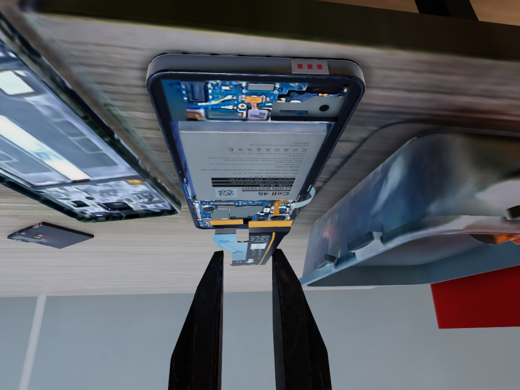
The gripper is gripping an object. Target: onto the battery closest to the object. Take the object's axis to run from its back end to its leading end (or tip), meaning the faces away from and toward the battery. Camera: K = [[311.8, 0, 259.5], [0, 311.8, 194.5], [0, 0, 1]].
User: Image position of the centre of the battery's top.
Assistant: (250, 172)
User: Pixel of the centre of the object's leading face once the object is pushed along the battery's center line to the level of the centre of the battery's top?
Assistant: (249, 166)
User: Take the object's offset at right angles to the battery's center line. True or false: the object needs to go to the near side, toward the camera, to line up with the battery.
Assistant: False
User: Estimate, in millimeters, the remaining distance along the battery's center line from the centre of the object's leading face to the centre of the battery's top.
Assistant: 40 mm
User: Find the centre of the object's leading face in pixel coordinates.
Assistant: (251, 249)
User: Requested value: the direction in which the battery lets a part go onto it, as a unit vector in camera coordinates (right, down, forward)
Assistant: [-0.04, -0.91, 0.40]
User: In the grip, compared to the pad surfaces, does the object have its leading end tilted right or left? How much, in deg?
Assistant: Hard to tell from this view: probably between 14° left and 29° right. A closer look or another angle would help.
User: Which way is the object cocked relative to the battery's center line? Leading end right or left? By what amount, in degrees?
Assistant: 0°
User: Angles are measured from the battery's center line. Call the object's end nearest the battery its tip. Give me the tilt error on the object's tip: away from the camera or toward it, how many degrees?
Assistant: Toward the camera, 3°
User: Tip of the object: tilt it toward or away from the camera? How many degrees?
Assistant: Away, 3°
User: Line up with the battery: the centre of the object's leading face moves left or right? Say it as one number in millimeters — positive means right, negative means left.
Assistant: 0
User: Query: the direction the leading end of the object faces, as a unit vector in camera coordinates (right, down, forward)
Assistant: [-0.04, -0.94, 0.35]
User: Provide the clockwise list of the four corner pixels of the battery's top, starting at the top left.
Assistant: (176, 130), (328, 131), (297, 199), (197, 200)
